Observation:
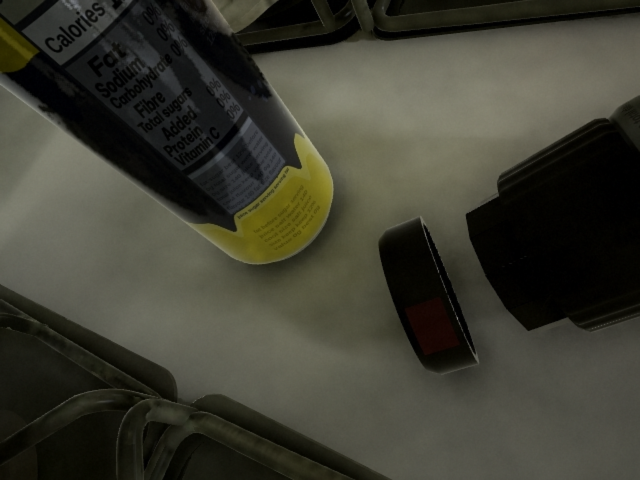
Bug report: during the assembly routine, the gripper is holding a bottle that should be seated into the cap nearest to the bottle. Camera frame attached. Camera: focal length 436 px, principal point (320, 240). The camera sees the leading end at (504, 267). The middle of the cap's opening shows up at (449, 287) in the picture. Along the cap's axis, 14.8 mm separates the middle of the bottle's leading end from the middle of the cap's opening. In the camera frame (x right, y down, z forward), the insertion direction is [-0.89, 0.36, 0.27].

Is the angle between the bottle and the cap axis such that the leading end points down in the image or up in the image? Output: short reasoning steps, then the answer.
Leading end at (504, 267)
20 mm back along its center line: (584, 231)
If it were straight, that would be at (586, 239)
The difference has a component of 7.7 px up in the image
At about 4.28 px/mm, that's 7.7 / 4.28 = 1.8 mm
Its rear end leans asin(1.8 / 20) = 5° that way, so its leading end points down in the image
Answer: down
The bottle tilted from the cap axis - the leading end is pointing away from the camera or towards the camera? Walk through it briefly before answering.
If it were straight, the bottle would be seen about 94° from end-on
It's seen about 76° from end-on
Its rear end leans 94 - 76 = 18° towards the camera, so its leading end points away from the camera
Answer: away
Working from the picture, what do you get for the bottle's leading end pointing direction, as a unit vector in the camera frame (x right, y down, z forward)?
[-0.71, 0.45, 0.54]
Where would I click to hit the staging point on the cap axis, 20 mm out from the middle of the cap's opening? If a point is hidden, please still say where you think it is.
(525, 260)
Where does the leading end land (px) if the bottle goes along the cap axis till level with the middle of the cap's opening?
(448, 286)
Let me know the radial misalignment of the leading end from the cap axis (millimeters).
0.6 mm
